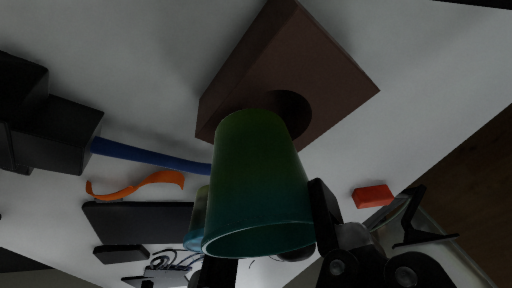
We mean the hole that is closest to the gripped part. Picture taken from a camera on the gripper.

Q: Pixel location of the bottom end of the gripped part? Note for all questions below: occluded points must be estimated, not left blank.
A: [250, 133]
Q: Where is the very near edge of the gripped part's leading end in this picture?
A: [244, 107]
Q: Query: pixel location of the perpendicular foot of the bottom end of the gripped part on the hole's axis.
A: [276, 130]
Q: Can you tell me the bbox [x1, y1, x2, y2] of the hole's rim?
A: [237, 89, 312, 146]
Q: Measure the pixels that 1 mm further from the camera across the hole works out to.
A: 0.9
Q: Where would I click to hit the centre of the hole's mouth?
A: [274, 121]
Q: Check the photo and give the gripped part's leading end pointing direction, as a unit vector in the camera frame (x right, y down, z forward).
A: [-0.13, -0.78, 0.61]
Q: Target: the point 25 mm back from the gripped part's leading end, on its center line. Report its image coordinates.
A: [254, 161]
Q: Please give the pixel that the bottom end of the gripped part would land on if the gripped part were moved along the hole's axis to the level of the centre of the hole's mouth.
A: [249, 124]
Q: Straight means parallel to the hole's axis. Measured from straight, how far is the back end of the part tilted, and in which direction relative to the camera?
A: 4°, away from the camera
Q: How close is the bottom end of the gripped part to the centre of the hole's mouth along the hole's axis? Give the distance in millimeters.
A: 9.2 mm
